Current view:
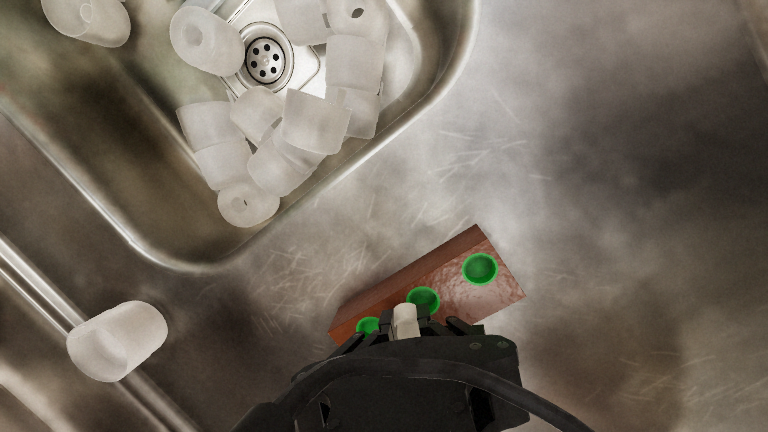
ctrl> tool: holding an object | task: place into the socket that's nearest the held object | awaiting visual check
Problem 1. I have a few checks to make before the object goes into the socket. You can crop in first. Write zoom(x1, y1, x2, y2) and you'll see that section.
zoom(350, 250, 470, 370)
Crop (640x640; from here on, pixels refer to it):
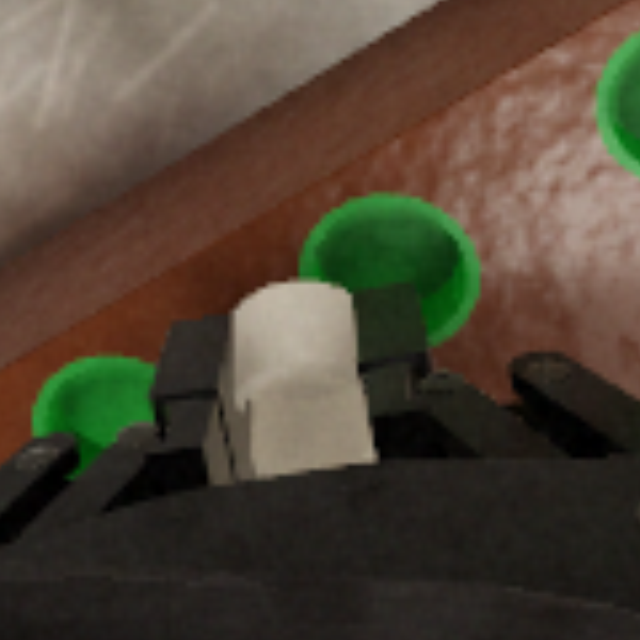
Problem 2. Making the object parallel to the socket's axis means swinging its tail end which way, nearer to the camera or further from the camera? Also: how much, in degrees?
8° nearer
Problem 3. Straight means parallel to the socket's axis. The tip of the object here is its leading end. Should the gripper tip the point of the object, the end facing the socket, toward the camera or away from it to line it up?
Away from it
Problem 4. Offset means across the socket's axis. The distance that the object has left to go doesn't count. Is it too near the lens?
No
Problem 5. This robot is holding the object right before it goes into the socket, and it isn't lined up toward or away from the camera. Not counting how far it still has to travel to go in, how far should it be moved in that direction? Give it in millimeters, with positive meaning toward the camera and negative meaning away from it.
+2.4 mm
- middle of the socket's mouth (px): x=389, y=276
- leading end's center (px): x=300, y=337
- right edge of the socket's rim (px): x=468, y=278
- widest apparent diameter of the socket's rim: 156 px
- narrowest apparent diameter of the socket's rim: 137 px
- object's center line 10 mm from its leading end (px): x=305, y=400
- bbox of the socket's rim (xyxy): [311, 206, 467, 343]
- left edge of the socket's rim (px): x=310, y=273
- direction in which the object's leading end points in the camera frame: [0.02, -0.39, 0.92]
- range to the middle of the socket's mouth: 19.8 cm
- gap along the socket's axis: 10.4 mm
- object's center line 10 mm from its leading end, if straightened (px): x=298, y=389
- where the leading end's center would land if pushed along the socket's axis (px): x=303, y=290
